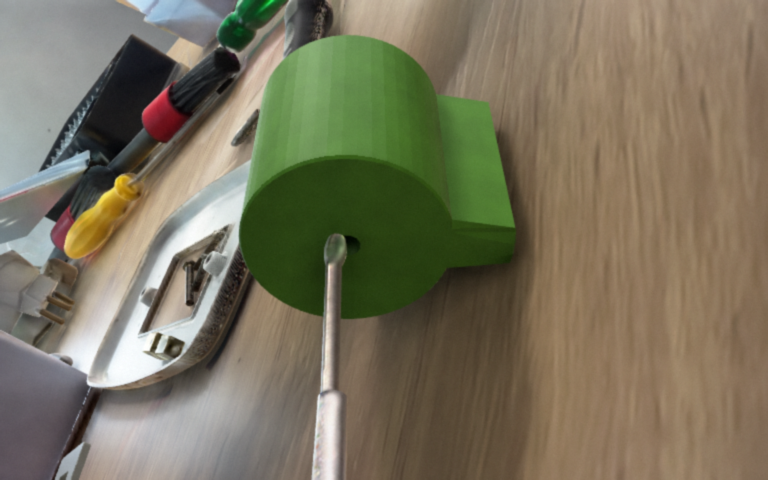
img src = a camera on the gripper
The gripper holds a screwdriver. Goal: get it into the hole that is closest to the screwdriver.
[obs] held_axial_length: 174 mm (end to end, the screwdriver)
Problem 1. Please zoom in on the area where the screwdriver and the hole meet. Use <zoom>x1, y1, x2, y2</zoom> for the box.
<zoom>220, 150, 420, 350</zoom>
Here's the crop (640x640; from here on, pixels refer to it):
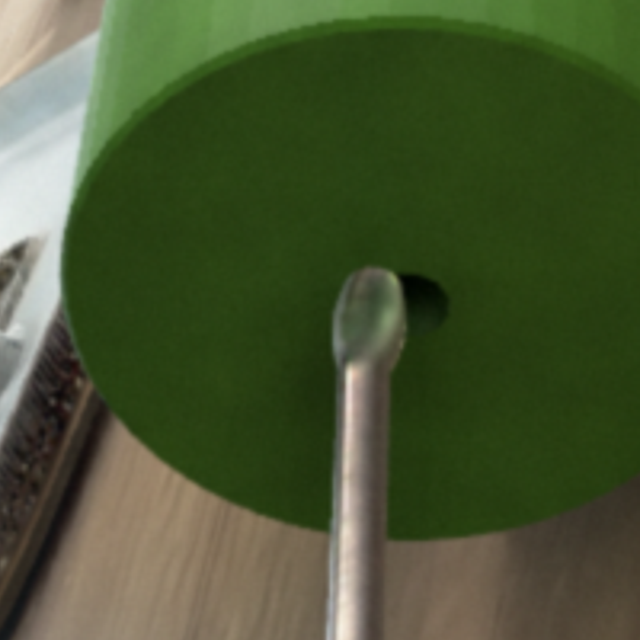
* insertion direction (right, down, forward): [-0.02, -0.65, 0.76]
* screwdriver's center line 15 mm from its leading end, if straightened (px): (365, 466)
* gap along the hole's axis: 1.0 mm
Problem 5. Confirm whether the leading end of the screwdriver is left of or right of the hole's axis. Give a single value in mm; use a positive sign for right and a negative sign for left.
-2.0
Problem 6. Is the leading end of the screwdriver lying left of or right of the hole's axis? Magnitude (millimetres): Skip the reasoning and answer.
2.0 mm left
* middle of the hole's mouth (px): (406, 306)
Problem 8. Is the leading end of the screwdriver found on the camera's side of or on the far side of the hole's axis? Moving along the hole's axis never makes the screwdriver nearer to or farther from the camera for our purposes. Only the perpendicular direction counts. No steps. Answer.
camera's side
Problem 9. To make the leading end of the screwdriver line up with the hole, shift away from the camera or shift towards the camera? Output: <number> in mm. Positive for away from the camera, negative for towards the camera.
2.5
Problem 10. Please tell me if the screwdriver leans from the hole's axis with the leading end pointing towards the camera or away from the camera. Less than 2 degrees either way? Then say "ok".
towards
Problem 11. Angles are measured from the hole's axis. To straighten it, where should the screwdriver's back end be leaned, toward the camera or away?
It should be leaned toward the camera.
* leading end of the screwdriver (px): (372, 283)
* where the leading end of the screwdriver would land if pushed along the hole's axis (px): (372, 272)
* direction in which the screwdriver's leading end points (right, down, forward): [0.00, -0.75, 0.66]
